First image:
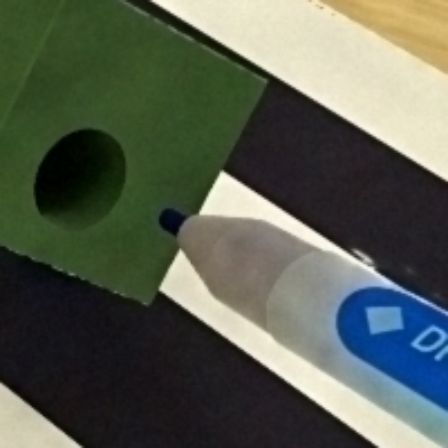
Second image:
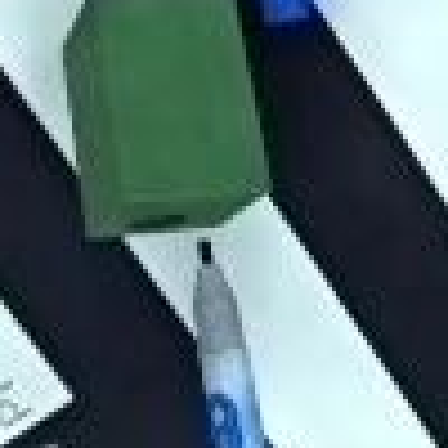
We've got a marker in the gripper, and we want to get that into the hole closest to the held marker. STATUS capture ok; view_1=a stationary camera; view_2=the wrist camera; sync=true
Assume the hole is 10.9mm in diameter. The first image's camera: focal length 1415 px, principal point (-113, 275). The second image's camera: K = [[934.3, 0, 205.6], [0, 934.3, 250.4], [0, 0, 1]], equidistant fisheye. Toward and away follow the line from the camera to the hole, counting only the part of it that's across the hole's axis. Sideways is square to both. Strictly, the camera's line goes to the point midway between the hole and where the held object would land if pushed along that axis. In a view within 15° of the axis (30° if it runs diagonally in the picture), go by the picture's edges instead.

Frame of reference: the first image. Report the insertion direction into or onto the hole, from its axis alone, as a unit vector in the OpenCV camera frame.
[-0.41, -0.36, 0.84]
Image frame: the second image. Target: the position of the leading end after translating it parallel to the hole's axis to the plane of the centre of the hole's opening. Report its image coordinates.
(199, 218)
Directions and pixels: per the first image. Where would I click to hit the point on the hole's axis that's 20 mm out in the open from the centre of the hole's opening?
(198, 248)
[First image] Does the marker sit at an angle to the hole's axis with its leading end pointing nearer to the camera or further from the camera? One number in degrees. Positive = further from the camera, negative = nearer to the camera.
-1
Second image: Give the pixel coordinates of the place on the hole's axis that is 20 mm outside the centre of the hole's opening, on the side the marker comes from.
(174, 325)
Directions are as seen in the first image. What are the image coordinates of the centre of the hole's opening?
(80, 180)
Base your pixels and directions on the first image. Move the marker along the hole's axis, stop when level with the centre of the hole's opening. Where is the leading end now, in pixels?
(141, 203)
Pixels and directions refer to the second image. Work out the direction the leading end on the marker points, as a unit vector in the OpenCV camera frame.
[-0.18, -0.97, 0.16]
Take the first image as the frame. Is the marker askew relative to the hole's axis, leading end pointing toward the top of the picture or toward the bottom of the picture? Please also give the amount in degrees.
0 degrees
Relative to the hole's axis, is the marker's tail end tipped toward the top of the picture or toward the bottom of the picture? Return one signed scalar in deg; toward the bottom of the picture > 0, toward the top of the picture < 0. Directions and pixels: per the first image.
0
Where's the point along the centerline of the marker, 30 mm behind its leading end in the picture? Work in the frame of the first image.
(371, 335)
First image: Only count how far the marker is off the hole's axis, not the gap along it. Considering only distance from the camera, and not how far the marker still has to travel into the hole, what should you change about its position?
Move it closer to the camera
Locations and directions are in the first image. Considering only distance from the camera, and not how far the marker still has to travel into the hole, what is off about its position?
It is too far from the camera
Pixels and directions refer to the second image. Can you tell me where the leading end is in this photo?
(202, 239)
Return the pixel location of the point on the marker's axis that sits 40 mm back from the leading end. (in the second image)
(240, 444)
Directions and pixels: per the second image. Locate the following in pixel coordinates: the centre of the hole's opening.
(157, 222)
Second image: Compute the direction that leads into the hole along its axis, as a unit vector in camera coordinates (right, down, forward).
[-0.17, -0.97, 0.17]
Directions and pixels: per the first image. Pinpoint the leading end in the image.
(164, 216)
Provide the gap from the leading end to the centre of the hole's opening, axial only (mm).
4.1 mm
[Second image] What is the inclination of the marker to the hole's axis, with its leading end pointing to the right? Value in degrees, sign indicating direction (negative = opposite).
-1
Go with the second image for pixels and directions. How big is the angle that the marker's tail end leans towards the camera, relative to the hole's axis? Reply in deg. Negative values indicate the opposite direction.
-1
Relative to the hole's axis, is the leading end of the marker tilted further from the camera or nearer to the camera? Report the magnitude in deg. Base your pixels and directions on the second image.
Nearer, 1 degree
